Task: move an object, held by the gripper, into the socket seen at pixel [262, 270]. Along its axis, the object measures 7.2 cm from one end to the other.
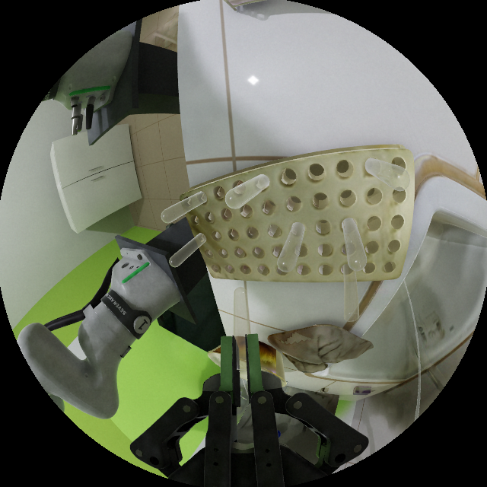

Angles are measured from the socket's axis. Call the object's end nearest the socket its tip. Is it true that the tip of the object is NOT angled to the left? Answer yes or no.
no
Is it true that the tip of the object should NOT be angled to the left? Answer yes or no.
yes
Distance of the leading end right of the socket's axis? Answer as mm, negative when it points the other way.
-9.9
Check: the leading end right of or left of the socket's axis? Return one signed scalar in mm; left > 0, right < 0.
9.9
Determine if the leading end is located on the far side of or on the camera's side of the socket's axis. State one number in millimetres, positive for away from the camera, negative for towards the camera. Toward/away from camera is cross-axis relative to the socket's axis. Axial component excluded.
-2.0
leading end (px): (240, 288)
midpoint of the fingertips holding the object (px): (241, 342)
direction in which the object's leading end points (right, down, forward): [-0.03, -0.60, 0.80]
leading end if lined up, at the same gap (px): (249, 294)
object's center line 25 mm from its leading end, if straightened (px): (226, 309)
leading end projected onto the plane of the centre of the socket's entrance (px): (255, 264)
